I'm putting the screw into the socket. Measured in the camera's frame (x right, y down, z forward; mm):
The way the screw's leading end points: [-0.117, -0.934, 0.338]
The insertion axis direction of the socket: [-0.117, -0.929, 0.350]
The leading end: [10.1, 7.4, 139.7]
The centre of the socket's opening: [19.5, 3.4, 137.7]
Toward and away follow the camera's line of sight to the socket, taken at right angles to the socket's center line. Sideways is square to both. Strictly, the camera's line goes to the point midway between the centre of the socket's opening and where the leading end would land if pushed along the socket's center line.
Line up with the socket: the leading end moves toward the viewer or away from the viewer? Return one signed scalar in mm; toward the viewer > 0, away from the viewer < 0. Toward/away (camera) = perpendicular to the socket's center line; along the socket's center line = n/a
1.8
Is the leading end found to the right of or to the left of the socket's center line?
left
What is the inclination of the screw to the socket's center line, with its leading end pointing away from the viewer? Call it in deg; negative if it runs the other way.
-1
